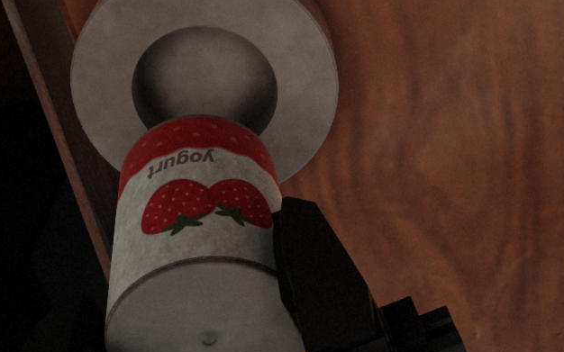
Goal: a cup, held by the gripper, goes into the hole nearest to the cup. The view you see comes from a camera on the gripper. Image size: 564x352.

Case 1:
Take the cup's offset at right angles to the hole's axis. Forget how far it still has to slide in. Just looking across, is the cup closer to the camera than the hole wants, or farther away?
farther away

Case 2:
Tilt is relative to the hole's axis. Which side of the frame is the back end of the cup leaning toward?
Right

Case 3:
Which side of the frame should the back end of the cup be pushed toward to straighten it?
Left

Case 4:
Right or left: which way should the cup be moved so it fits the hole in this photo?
left

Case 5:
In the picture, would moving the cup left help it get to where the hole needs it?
Yes

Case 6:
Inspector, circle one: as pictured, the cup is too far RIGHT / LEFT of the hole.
Right
